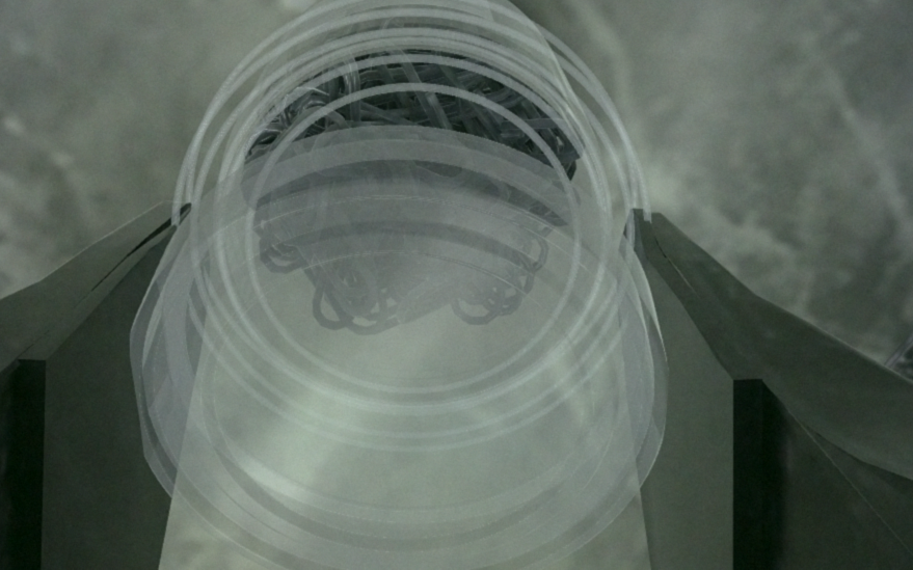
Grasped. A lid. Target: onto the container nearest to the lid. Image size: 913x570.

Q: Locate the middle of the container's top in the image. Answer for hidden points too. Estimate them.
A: [414, 249]

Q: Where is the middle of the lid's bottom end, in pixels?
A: [404, 348]

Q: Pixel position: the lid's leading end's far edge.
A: [406, 527]

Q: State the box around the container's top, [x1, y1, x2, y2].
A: [217, 55, 610, 418]

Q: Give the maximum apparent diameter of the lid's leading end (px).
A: 505

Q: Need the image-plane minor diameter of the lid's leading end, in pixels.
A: 402

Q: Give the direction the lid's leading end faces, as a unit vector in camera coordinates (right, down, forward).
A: [0.00, -0.53, 0.85]

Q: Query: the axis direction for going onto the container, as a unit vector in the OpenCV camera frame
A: [-0.06, -0.38, 0.92]

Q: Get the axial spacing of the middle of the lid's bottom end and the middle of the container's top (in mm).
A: 11.0

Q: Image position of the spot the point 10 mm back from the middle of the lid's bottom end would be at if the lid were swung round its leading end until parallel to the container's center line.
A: [403, 392]

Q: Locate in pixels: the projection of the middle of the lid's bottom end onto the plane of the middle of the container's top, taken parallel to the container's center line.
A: [404, 308]

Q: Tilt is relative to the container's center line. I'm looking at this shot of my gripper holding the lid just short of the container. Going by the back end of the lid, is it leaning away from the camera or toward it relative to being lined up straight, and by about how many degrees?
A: Away from the camera, 10°

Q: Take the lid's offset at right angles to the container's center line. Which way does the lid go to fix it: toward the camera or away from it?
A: Toward the camera, 8.0 mm.

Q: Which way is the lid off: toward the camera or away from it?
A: Away from the camera, 8.0 mm.

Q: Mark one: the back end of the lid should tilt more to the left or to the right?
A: right

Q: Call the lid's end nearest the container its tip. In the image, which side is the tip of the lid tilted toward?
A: Right
